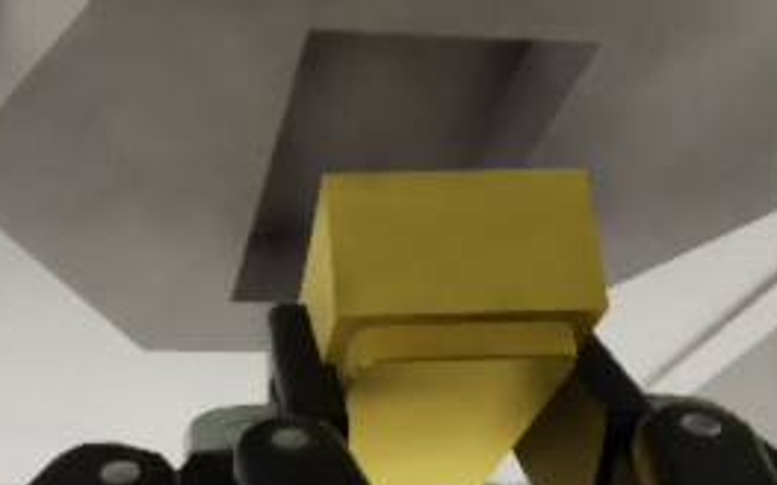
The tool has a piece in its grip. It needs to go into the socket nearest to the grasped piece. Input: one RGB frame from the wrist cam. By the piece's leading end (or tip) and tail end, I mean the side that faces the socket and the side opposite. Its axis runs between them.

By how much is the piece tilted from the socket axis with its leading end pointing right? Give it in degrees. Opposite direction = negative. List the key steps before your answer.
Leading end at (406, 297)
20 mm back along its center line: (419, 422)
If it were straight, that would be at (419, 423)
The difference has a component of 0.3 px right
At about 7.16 px/mm, that's 0.3 / 7.16 = 0.0 mm
Its tail end leans asin(0.0 / 20) = 0° that way
=> 0
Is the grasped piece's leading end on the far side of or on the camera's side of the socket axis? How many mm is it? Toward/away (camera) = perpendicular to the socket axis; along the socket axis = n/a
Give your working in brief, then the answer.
Leading end at (406, 297), socket at (382, 196)
Gap along the axis ≈ 14.3 mm
Pushed straight in, it lands at (397, 213)
Its miss has a component of 19.4 px away from the camera
Scale that way ≈ 3.56 px/mm
Offset = 19.4 / 3.56 = 5.4 mm
=> 5.4 mm to the far side
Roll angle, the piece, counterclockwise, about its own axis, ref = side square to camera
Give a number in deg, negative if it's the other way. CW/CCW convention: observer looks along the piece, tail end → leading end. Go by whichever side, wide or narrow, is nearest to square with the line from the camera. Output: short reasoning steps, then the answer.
Across its leading end, its midline runs from (299, 300) to (513, 295)
Square to the camera, that would run from (299, 312) to (517, 282)
So it's rolled about 13° clockwise
=> -13
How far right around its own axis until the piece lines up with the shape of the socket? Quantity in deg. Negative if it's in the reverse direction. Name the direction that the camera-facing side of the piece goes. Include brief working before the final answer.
Across its leading end, its midline runs from (299, 300) to (513, 295)
Matched to the socket, that would run from (300, 295) to (509, 300)
So it's rolled about 6° left
=> 6
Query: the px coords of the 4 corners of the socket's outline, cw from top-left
(308, 28), (602, 43), (430, 306), (230, 302)
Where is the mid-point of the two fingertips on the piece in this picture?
(409, 358)
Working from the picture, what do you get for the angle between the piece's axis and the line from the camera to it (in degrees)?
62
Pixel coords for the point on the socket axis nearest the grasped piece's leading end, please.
(390, 282)
